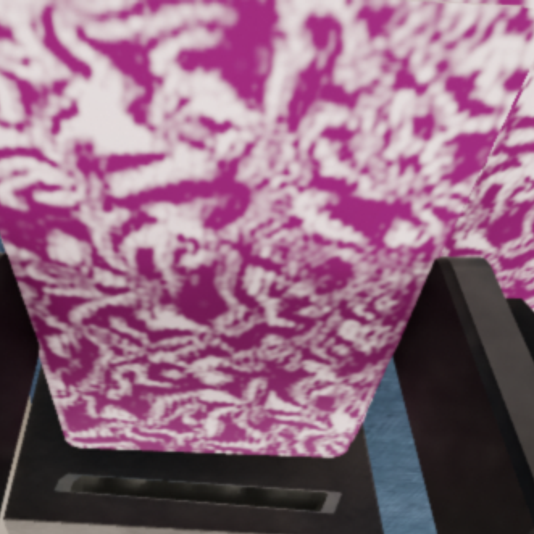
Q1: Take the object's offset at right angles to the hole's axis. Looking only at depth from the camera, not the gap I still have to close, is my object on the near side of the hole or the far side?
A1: It's on the far side.
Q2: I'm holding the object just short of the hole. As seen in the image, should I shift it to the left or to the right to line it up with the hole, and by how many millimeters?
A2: To the right, 1.3 mm
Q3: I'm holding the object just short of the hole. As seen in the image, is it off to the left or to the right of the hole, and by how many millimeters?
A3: To the left, 1.3 mm
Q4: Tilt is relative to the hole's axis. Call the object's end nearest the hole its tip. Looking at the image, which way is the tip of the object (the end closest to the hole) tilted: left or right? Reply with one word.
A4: right
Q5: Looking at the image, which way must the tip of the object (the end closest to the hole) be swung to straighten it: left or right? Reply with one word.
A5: left
